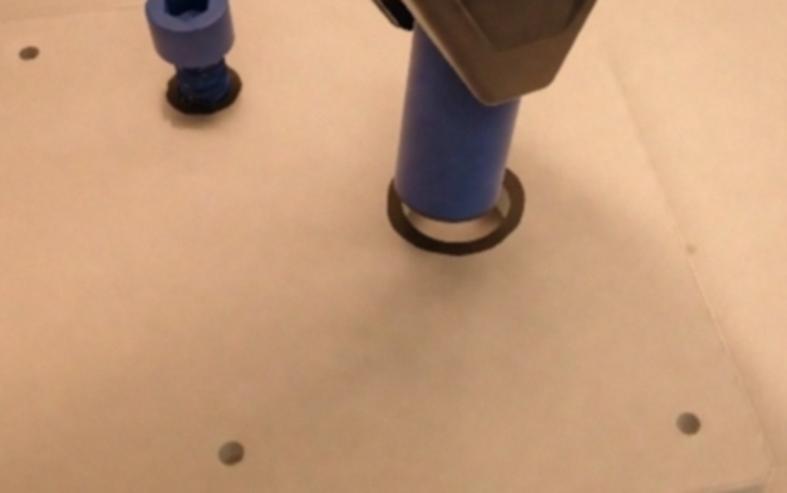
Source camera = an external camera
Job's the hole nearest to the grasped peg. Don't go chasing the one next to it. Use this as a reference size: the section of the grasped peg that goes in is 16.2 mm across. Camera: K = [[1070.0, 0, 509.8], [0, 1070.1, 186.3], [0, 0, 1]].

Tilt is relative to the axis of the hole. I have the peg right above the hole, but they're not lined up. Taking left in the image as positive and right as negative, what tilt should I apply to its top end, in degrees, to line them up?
7°
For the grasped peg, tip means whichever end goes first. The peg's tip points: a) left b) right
a
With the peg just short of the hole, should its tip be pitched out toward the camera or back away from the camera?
Back away from the camera
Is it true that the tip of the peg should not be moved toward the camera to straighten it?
Yes
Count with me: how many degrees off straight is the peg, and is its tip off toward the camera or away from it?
6 degrees, toward the camera.
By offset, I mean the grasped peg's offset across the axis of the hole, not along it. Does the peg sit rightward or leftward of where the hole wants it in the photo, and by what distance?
Leftward, 1.5 mm
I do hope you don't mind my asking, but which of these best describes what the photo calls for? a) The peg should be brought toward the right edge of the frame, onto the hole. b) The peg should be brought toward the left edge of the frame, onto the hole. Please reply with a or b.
a
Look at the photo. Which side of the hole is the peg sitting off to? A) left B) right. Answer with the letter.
A
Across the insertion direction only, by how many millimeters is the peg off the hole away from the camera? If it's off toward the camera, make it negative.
-3.2 mm
